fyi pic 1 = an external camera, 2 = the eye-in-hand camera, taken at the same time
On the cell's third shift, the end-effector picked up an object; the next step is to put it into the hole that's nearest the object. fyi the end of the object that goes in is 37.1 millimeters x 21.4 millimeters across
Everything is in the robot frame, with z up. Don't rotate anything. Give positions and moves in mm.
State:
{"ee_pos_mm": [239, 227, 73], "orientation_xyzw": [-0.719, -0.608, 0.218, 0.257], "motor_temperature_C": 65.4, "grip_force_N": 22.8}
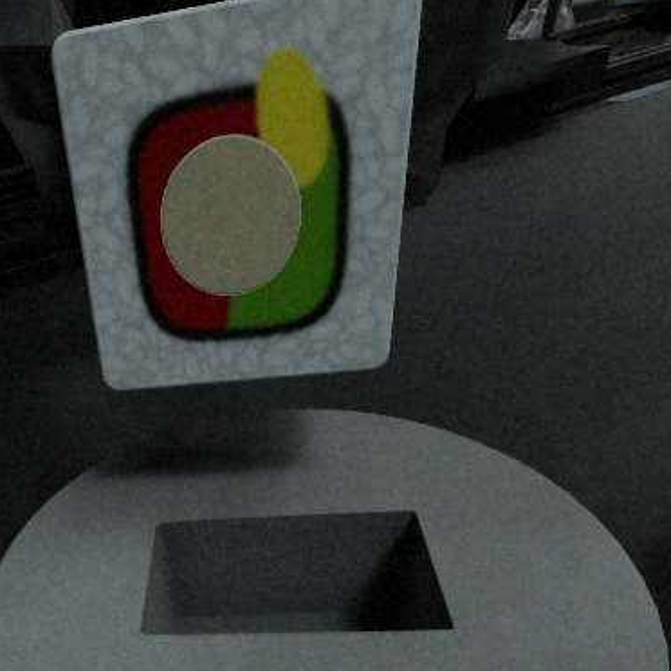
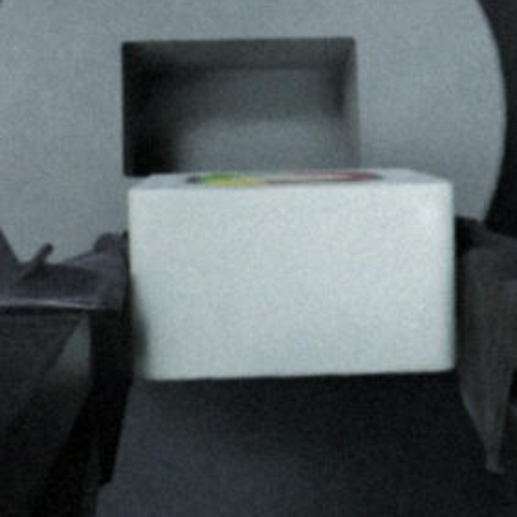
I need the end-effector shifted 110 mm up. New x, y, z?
[239, 227, 183]
